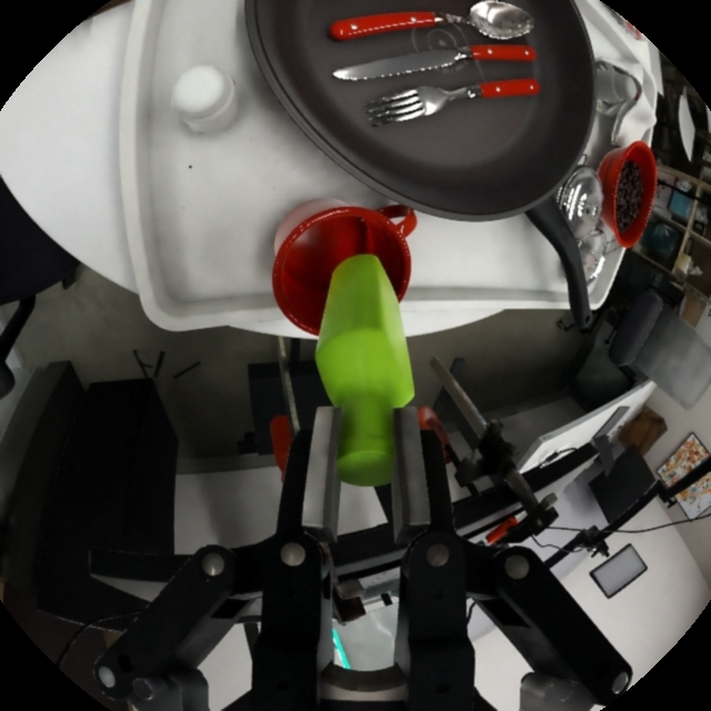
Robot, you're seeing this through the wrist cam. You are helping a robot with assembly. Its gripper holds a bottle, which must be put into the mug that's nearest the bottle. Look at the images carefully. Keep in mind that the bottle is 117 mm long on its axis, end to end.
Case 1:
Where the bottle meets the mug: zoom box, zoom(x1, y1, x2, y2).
zoom(260, 90, 680, 510)
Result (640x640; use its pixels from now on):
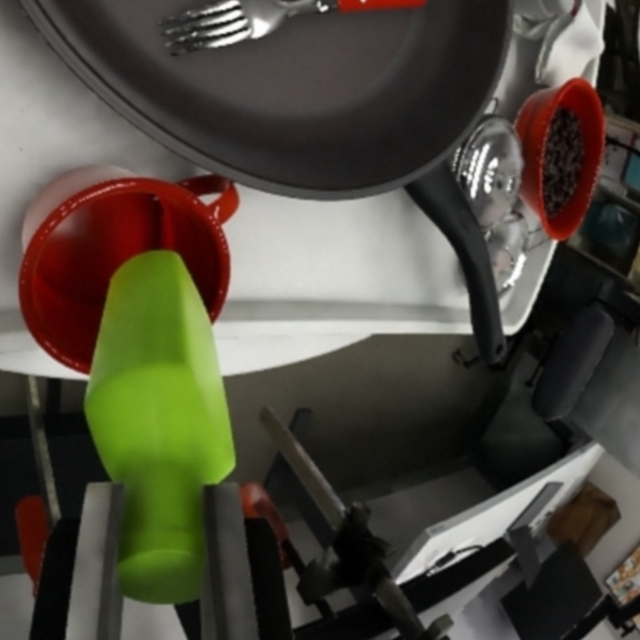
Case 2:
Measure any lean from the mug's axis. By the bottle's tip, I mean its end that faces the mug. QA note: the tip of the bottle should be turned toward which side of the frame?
Left
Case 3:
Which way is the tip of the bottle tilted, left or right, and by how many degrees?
Right, 19 degrees
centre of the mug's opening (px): (131,289)
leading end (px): (162,302)
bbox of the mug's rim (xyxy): [30, 190, 221, 372]
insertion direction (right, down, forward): [-0.30, -0.60, 0.74]
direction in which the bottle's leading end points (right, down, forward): [0.03, -0.62, 0.78]
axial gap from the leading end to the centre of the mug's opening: 14.9 mm
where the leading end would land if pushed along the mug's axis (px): (150,287)
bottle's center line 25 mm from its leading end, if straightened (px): (186,333)
